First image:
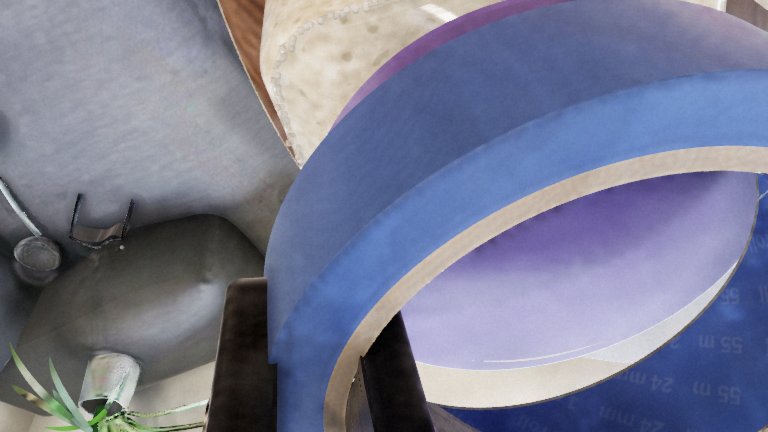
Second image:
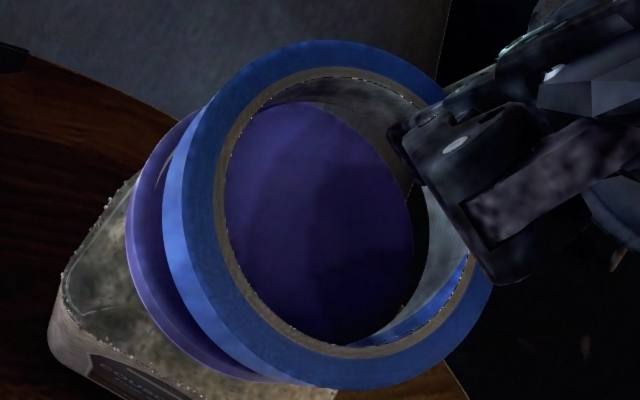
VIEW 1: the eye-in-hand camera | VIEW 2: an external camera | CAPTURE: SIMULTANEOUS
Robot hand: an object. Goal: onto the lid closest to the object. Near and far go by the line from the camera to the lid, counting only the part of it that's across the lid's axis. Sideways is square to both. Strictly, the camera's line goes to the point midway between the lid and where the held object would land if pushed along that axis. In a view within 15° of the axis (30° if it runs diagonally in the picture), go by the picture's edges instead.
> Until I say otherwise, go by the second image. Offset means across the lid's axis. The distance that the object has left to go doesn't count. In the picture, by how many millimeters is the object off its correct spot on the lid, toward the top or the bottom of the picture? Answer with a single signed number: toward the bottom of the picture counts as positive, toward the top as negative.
+1 mm

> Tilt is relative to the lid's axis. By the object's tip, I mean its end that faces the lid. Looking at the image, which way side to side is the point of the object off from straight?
Left

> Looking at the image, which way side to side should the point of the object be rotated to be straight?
Right

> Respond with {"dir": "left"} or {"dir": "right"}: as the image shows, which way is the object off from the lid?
{"dir": "right"}

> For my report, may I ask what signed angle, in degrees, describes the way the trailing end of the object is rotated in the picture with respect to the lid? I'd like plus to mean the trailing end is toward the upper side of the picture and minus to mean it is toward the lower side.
-7°
